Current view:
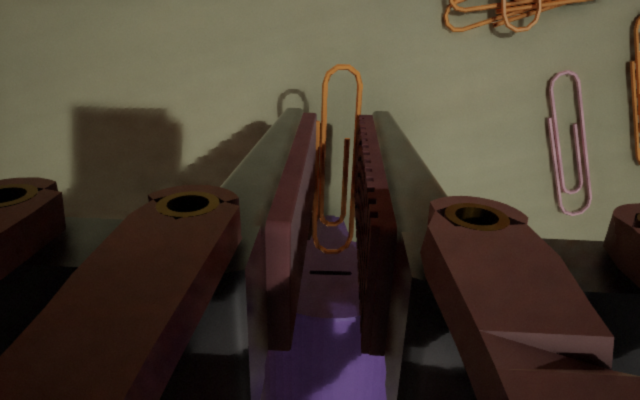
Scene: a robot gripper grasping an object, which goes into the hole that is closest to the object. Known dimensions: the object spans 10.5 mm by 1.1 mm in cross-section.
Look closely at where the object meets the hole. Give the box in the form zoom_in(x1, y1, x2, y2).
zoom_in(230, 130, 440, 340)
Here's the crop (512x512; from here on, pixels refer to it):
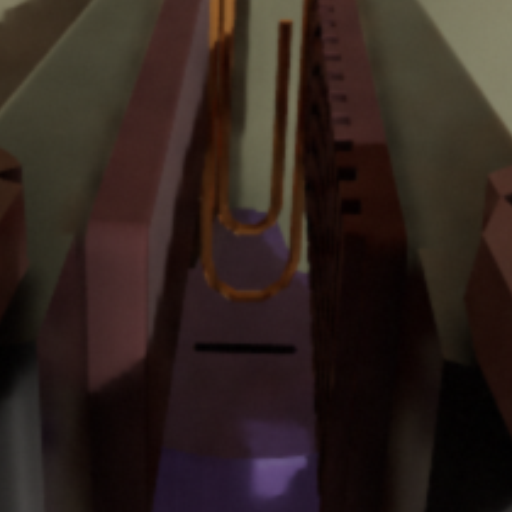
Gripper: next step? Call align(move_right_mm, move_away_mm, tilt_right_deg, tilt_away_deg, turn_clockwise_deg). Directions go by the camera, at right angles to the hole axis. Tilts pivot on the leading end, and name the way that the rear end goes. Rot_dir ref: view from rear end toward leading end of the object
align(-0.3, -0.2, -1, 2, 4)
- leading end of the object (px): [248, 301]
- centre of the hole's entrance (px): [244, 348]
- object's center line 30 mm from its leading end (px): [260, 26]
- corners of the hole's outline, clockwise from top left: [192, 342], [297, 345], [297, 354], [191, 351]
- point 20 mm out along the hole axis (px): [249, 175]
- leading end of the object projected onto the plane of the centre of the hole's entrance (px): [247, 347]
